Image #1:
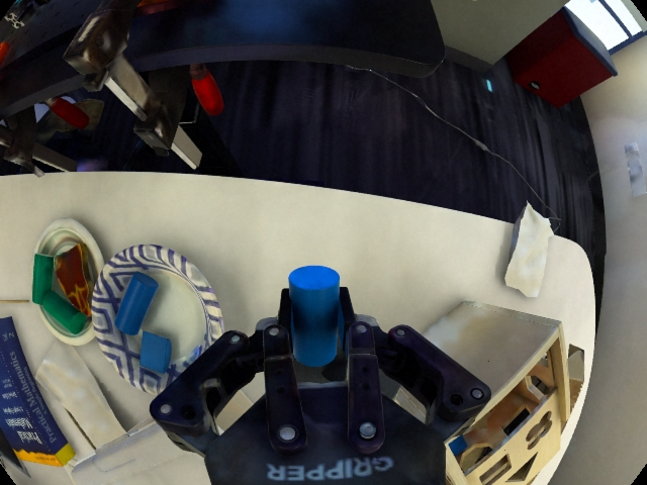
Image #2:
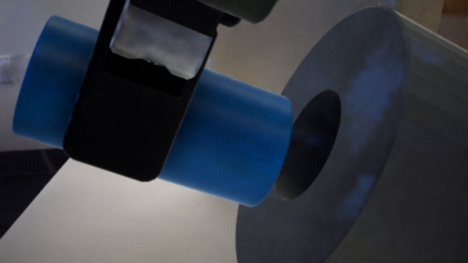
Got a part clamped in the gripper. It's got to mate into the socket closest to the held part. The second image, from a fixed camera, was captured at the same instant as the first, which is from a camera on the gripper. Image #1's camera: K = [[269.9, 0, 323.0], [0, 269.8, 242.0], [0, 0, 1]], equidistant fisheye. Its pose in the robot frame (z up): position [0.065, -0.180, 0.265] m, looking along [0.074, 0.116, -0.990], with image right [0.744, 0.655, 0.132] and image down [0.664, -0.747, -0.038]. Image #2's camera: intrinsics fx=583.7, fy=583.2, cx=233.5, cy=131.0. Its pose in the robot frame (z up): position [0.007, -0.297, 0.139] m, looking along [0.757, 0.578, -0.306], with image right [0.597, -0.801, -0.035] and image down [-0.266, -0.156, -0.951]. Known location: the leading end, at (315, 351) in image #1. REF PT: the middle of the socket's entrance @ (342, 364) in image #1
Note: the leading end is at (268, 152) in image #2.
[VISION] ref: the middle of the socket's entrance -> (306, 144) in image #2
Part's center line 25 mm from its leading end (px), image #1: (314, 324)
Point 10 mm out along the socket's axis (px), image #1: (343, 356)
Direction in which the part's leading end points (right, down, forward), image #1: [-0.01, 0.93, 0.36]
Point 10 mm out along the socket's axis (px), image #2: (277, 131)
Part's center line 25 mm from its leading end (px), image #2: (175, 121)
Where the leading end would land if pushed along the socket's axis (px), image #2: (322, 176)
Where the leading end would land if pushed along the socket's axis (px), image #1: (315, 365)
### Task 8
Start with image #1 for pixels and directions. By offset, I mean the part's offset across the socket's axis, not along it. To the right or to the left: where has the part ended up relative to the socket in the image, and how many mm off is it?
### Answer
To the left, 20 mm
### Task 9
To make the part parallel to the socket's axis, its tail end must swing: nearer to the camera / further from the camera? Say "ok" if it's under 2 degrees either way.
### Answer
Nearer
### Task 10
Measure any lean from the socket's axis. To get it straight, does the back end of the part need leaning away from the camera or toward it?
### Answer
Toward the camera
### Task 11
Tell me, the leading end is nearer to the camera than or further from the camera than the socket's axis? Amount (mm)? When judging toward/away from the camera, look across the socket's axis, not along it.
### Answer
2 mm nearer
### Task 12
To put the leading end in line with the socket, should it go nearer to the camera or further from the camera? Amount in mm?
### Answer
2 mm further
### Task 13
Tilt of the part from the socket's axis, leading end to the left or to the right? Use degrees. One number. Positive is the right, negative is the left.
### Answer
0
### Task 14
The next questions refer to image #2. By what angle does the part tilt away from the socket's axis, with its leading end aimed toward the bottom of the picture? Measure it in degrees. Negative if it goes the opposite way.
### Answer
-5
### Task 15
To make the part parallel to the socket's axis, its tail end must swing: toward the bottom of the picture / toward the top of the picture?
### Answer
Up
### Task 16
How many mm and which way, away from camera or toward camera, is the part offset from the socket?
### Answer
19 mm toward the camera.
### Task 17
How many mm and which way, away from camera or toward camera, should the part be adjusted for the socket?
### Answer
19 mm away from the camera.
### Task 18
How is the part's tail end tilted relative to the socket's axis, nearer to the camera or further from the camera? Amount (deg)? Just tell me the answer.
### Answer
2 degrees further
